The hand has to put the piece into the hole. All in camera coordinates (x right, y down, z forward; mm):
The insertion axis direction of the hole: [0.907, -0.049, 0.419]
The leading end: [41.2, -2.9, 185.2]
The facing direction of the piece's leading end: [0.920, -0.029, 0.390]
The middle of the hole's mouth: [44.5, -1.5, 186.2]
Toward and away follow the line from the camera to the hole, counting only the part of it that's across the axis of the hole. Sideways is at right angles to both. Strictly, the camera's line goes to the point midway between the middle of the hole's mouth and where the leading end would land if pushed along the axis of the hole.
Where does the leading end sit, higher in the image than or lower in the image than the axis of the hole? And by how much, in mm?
2 mm higher
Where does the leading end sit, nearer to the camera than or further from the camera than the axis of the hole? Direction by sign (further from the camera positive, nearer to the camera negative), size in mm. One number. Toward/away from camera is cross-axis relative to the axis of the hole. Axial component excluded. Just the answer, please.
0
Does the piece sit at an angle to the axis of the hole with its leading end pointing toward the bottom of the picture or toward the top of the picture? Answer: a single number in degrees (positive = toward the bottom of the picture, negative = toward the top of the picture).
1
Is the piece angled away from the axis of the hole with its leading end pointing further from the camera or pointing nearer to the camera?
nearer
